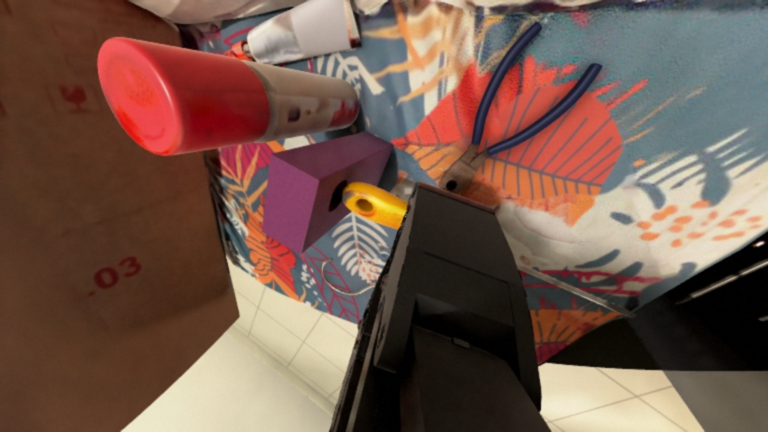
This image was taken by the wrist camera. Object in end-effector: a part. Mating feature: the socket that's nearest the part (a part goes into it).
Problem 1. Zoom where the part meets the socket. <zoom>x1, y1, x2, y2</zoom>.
<zoom>320, 140, 420, 240</zoom>
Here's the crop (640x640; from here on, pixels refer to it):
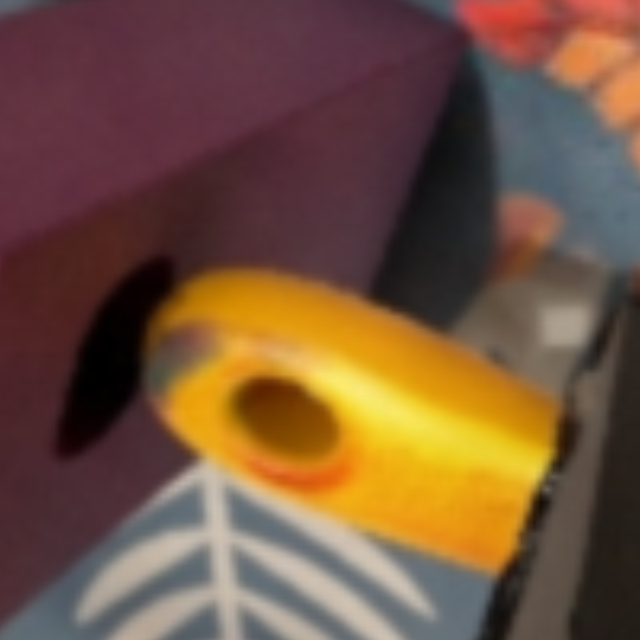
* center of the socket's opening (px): [115, 358]
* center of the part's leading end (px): [150, 324]
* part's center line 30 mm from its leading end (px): [448, 454]
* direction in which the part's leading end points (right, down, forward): [-0.91, -0.40, 0.12]
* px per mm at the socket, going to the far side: 3.7
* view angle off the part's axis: 72 deg
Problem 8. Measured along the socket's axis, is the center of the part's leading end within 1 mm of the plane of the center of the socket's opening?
yes
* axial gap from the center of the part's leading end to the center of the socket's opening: 0.3 mm
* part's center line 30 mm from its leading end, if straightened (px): [435, 479]
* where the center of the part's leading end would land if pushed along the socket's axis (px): [147, 322]
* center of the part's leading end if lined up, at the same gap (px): [118, 360]
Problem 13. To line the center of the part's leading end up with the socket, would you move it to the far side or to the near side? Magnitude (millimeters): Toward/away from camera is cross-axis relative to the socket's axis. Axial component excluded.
near side, 2.8 mm
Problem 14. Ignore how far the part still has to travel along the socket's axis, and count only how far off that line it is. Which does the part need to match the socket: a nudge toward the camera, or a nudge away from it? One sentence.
It needs a nudge toward the camera.
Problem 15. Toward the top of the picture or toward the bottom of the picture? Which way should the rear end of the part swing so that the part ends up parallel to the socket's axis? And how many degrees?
down, 5 deg
